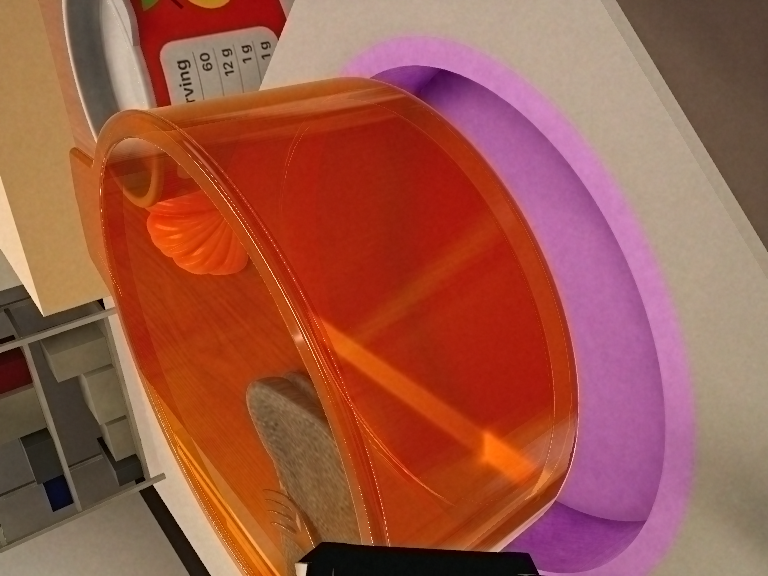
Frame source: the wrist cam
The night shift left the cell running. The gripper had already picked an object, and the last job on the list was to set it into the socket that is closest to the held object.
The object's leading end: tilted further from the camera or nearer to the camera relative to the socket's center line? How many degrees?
1° further

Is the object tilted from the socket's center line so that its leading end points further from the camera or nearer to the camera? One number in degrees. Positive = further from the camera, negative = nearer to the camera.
1
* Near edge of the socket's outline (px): (627, 262)
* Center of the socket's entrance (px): (448, 329)
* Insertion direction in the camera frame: [0.82, -0.31, 0.48]
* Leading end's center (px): (406, 309)
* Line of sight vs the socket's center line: 58°
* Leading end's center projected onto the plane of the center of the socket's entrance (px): (413, 306)
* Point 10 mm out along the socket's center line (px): (399, 350)

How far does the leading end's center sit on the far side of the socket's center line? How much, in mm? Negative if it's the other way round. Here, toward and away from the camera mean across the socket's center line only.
8

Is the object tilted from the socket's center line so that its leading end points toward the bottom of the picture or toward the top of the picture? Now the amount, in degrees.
2° up
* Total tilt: 2°
